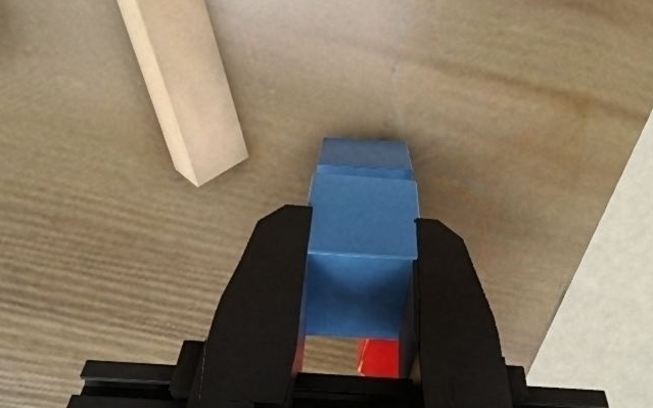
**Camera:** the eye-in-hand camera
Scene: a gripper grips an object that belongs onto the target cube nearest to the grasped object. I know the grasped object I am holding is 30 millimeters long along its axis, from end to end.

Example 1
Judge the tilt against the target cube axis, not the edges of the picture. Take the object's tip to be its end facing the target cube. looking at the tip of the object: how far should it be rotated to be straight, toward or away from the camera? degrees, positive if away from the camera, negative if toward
+14°
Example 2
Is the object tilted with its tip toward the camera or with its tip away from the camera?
It's tilted 14° with its tip toward the camera.
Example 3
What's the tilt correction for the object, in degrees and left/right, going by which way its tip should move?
2° left
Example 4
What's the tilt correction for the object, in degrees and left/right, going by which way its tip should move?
2° left
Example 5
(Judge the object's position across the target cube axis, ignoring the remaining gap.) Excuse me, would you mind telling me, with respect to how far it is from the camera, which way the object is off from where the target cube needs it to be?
Too near the camera
